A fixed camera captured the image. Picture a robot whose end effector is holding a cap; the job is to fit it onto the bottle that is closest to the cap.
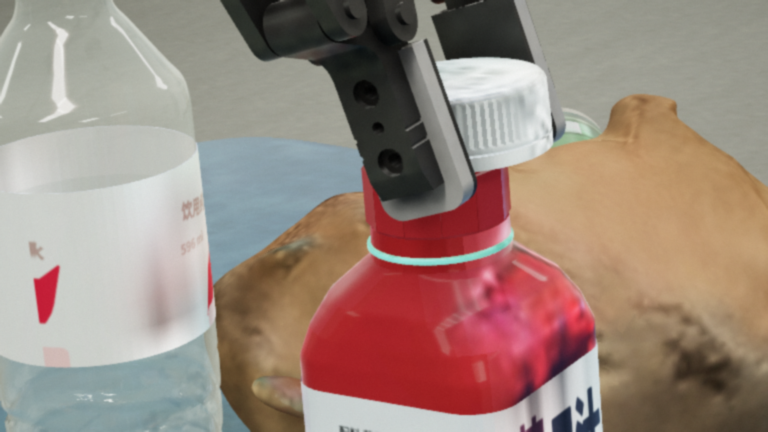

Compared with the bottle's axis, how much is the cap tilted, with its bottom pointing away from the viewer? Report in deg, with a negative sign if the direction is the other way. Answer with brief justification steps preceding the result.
If it were straight, the cap would be seen about 74° from end-on
It's seen about 74° from end-on
Its rear end leans 74 - 74 = 0°
Final answer: 0
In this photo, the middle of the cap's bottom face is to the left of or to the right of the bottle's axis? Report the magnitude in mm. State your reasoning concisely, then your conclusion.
Bottom at [466, 148], bottle at [434, 161]
Gap along the axis ≈ 5.6 mm
Pushed straight on, it lands at [468, 171]
Its miss has a component of 33.2 px to the right
Scale that way ≈ 4.29 px/mm
Offset = 33.2 / 4.29 = 7.7 mm
Final answer: Right, 7.7 mm
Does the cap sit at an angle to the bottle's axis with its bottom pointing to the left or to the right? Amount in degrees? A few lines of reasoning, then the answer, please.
Bottom at [466, 148]
10 mm back along its center line: [462, 106]
If it were straight, that would be at [463, 106]
The difference has a component of 0.8 px to the left
At about 4.37 px/mm, that's 0.8 / 4.37 = 0.2 mm
Its rear end leans asin(0.2 / 10) = 1° that way, so its bottom points to the right
Final answer: Right, 1 degree
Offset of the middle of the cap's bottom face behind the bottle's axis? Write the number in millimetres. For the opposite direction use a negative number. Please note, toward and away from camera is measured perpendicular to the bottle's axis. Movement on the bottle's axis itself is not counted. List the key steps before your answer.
Bottom at [466, 148], bottle at [434, 161]
Gap along the axis ≈ 5.6 mm
Pushed straight on, it lands at [468, 171]
Its miss has a component of 12.1 px toward the viewer
Scale that way ≈ 1.24 px/mm
Offset = 12.1 / 1.24 = 9.8 mm
Final answer: -9.8
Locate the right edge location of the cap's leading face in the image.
[553, 139]
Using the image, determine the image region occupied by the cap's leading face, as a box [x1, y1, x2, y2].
[380, 123, 553, 174]
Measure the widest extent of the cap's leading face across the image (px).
174 px
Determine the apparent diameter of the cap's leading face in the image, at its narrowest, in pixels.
48 px
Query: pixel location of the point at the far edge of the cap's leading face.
[464, 125]
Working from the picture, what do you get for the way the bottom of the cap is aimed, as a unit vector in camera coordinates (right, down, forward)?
[0.10, 0.95, 0.30]
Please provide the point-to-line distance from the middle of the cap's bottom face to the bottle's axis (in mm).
12.4 mm
